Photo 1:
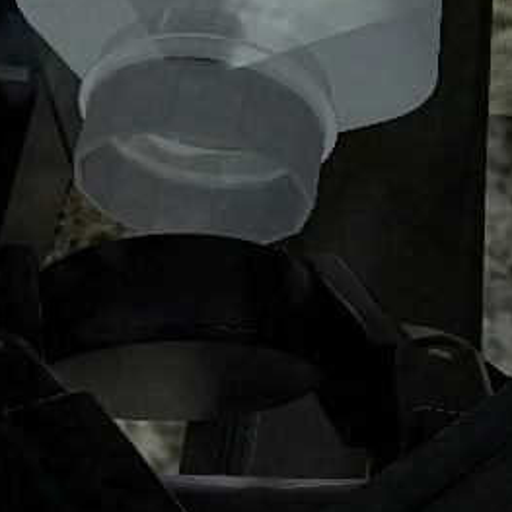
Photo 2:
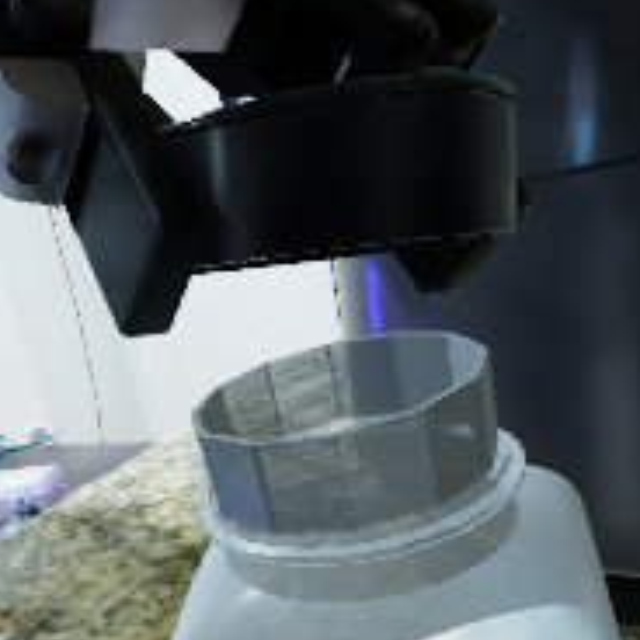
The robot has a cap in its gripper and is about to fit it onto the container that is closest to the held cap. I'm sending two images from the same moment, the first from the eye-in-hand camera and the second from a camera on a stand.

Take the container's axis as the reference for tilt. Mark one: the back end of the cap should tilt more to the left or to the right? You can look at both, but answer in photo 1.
left

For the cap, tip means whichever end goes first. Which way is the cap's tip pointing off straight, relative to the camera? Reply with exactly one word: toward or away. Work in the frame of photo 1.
away

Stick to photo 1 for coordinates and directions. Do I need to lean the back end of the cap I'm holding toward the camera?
No.

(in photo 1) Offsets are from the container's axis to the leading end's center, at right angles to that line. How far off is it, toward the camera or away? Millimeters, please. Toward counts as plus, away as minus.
-3.1 mm

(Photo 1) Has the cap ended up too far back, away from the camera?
Yes
